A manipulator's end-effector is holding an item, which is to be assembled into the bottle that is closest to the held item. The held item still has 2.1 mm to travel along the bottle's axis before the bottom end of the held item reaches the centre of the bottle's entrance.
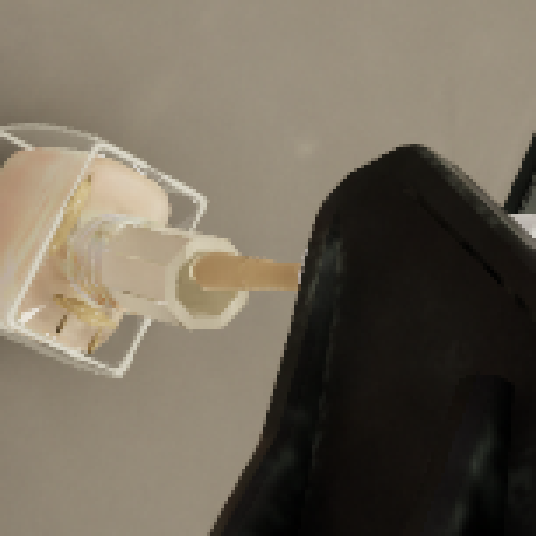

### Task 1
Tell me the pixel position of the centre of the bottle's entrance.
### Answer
(207, 283)

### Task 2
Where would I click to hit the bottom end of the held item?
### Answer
(196, 269)

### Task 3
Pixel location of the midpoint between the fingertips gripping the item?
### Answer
(531, 195)

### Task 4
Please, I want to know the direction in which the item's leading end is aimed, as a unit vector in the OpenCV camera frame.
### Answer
[-0.75, -0.02, 0.66]

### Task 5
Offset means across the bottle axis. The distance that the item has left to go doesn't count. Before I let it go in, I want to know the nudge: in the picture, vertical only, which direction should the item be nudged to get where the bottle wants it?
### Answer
Down

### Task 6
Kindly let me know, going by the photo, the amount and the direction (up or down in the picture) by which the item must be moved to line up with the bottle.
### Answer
Down, 1 mm

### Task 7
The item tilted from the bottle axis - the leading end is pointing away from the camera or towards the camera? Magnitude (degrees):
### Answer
Towards, 8°

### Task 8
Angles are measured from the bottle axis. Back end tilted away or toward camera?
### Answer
away

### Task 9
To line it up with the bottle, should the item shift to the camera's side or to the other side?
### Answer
the other side

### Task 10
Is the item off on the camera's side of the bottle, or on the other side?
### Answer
the camera's side
